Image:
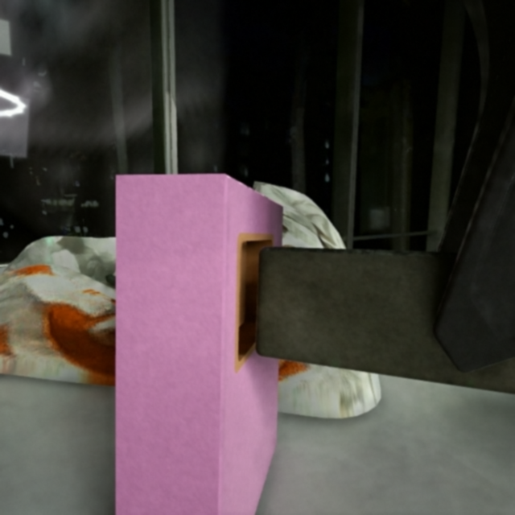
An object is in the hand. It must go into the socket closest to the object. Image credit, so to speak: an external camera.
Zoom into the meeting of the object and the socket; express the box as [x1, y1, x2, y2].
[200, 200, 500, 500]
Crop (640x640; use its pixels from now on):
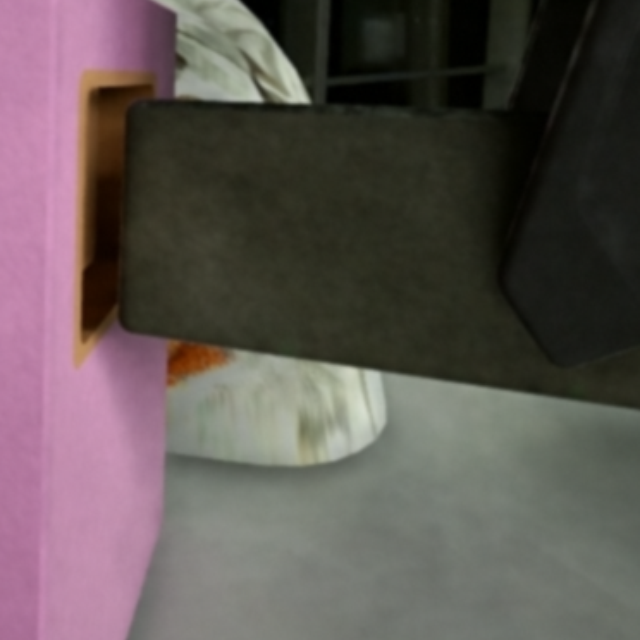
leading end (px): (170, 199)
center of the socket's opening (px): (123, 192)
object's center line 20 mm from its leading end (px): (295, 209)
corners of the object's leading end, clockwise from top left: (120, 98), (212, 104), (206, 270), (111, 333)
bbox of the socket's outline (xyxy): [79, 83, 154, 350]
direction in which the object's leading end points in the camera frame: [-0.93, -0.04, 0.37]
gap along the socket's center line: 7.8 mm
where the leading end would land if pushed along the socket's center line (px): (123, 196)
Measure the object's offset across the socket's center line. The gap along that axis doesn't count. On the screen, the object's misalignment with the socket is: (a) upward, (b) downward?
(b) downward
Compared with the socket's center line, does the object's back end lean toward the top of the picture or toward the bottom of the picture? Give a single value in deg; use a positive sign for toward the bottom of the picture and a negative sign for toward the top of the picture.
+1
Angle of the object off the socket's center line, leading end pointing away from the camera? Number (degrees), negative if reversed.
+9
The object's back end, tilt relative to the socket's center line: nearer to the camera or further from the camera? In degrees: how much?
9° nearer
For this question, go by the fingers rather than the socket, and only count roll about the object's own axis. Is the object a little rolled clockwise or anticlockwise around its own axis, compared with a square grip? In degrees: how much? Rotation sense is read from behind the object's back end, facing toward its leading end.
6° clockwise
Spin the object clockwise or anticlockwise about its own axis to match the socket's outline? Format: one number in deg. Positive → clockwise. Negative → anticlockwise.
-3
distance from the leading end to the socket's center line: 0.7 mm
